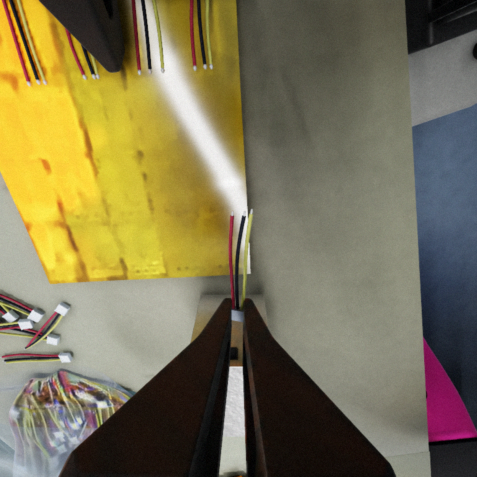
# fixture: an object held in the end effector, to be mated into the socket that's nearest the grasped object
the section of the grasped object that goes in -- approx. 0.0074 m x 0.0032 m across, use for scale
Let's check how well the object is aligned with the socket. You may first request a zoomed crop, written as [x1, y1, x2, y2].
[160, 250, 290, 380]
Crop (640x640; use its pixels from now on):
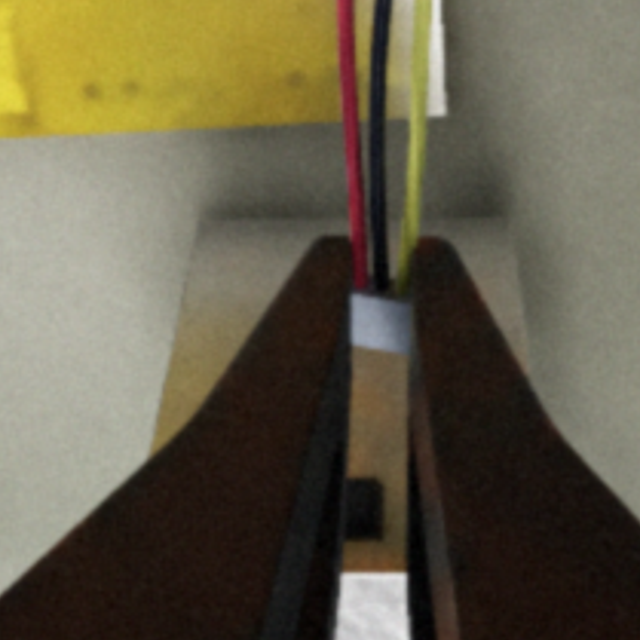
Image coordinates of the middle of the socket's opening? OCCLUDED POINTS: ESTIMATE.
[318, 507]
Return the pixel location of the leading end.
[381, 340]
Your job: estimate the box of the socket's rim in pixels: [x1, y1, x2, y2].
[263, 480, 375, 536]
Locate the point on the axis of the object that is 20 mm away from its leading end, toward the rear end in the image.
[383, 161]
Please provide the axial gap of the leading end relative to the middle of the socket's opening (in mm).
19.9
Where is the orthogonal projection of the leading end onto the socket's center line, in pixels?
[312, 343]
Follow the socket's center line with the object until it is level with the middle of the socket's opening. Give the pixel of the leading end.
[382, 504]
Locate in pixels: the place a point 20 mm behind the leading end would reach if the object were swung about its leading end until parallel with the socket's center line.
[379, 149]
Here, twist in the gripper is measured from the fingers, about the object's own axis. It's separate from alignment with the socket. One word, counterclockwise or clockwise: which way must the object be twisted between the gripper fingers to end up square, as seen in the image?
counterclockwise
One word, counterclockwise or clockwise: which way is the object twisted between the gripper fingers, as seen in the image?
clockwise
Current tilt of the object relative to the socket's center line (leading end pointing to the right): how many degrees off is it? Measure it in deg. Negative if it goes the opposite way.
-0.8
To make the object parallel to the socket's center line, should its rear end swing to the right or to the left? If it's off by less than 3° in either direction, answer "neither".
neither
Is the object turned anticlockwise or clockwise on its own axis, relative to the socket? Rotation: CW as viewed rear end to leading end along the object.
clockwise
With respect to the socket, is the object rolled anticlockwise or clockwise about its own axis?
clockwise
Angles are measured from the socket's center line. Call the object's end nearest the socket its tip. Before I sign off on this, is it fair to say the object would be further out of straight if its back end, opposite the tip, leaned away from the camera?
No
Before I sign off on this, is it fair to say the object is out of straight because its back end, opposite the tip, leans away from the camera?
No
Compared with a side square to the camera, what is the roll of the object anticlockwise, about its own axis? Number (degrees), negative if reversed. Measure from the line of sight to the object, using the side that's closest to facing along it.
-12.6
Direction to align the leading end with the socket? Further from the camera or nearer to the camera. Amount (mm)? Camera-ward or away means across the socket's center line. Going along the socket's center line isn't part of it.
0.1 mm nearer
